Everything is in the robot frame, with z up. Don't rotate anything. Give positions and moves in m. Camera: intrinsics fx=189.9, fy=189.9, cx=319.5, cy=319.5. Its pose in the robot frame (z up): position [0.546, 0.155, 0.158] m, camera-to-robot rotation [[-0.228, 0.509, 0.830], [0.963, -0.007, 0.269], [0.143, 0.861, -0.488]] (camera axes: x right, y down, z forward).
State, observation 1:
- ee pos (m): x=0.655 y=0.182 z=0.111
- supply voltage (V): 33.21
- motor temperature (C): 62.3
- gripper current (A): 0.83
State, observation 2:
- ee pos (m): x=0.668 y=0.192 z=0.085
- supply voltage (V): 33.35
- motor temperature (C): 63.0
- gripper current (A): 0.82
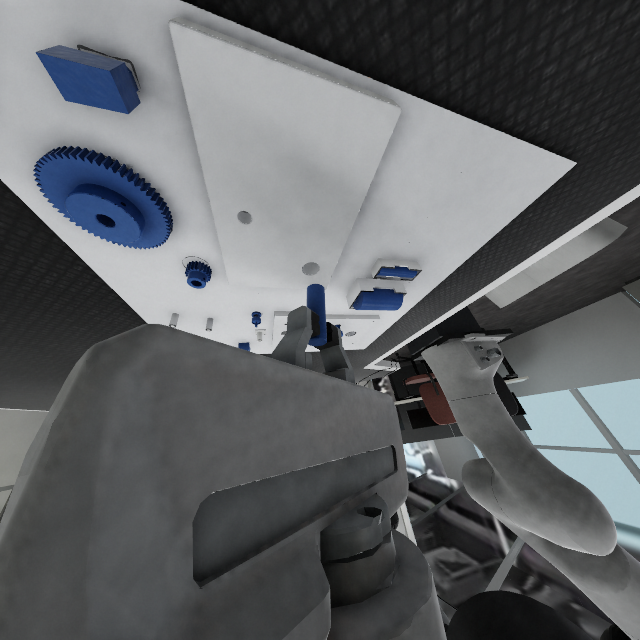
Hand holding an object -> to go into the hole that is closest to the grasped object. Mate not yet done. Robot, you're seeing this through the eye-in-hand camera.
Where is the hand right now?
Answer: x=0.668 y=0.192 z=0.085
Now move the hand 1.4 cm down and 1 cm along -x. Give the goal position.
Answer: x=0.658 y=0.192 z=0.071
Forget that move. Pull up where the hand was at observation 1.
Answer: x=0.655 y=0.182 z=0.111
